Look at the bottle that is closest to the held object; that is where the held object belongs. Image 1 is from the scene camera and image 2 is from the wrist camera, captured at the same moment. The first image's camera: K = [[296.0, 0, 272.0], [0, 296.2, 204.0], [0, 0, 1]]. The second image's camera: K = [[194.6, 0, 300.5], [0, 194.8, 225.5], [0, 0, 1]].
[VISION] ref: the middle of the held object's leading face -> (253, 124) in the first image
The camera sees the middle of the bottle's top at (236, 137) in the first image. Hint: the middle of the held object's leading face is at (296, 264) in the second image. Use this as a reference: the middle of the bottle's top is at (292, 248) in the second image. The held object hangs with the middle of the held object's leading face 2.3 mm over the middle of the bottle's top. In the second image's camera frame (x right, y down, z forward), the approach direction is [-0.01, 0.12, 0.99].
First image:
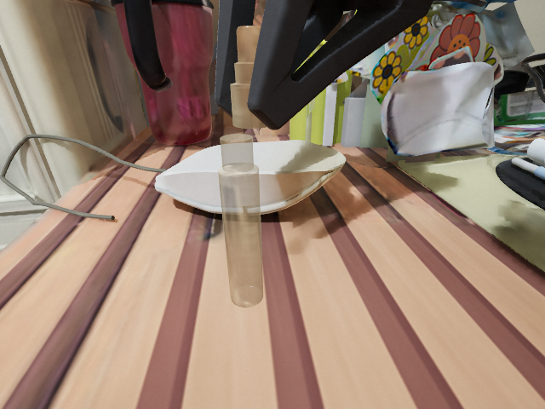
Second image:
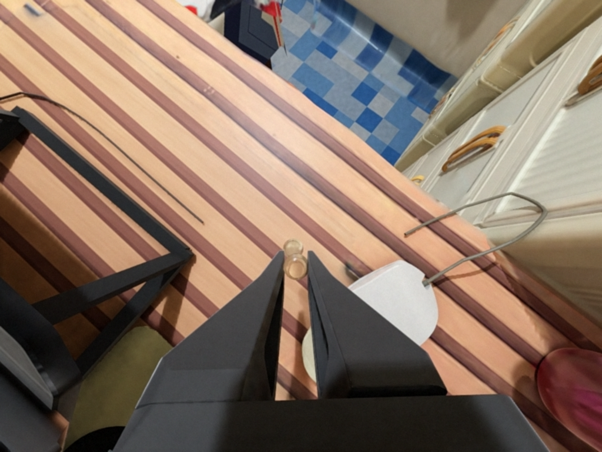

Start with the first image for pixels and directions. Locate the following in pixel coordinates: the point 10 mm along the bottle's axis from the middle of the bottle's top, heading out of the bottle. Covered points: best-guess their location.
(234, 105)
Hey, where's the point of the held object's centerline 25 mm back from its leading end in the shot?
(250, 41)
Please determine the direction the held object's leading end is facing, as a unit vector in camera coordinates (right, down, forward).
[0.01, 0.90, 0.44]
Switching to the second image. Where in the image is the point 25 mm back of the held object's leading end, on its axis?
(296, 269)
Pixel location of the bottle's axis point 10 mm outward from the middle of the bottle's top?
(292, 248)
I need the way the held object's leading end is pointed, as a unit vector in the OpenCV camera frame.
[-0.03, 0.11, 0.99]
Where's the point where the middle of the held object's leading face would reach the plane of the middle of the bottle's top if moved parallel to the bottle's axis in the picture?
(296, 264)
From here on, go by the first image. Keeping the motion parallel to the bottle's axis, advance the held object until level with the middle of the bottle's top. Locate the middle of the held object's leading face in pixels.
(253, 131)
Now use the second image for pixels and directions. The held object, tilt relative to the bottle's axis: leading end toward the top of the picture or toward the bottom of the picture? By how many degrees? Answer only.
Up, 1°
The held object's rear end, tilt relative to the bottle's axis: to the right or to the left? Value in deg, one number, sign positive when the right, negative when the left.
1
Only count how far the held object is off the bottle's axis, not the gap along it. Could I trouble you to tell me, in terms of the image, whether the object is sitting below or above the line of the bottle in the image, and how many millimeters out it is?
Below, 9.6 mm
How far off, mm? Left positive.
-2.2 mm
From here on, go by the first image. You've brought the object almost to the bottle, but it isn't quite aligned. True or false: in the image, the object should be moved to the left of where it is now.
True
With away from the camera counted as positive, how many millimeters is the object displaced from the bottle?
7.9 mm
